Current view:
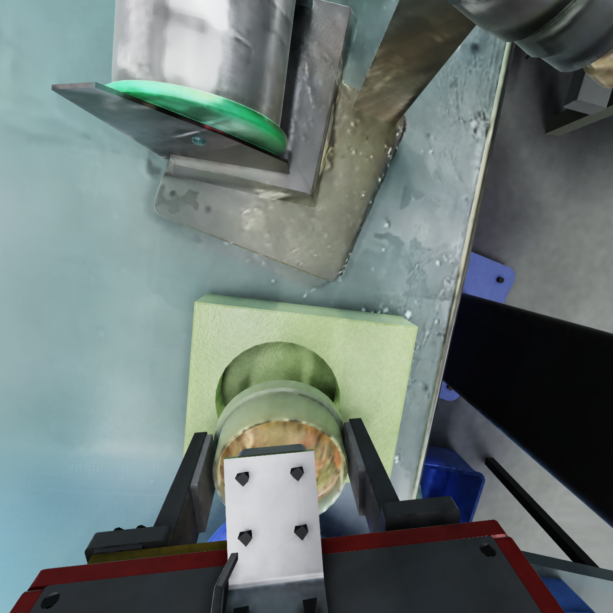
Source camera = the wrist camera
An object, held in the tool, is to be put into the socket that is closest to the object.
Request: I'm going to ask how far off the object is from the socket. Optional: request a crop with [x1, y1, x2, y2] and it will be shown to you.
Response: [180, 300, 490, 610]
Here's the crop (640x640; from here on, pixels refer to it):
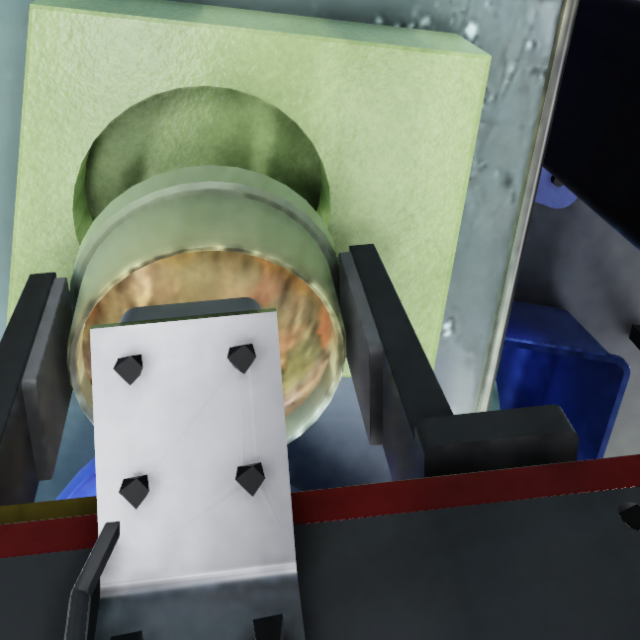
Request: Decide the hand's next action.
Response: Swing the object's rear end 7° toward the camera, pivoting on its leading end. Shift the object 2.2 mm left and 16.5 mm toward the camera. Then slide it straight in.
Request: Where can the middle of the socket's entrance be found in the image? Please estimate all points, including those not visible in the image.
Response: (203, 209)
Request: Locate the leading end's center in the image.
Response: (207, 279)
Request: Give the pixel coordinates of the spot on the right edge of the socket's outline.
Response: (330, 212)
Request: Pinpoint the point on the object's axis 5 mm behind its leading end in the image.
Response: (208, 291)
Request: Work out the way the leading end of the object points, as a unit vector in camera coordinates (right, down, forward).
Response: [-0.08, -0.30, 0.95]
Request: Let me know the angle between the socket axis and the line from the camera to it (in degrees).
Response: 25°
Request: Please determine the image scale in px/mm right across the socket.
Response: 3.5
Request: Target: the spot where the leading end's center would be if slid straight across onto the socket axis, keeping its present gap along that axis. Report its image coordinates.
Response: (202, 225)
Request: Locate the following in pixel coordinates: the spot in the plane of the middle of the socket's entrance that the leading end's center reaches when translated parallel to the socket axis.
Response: (208, 262)
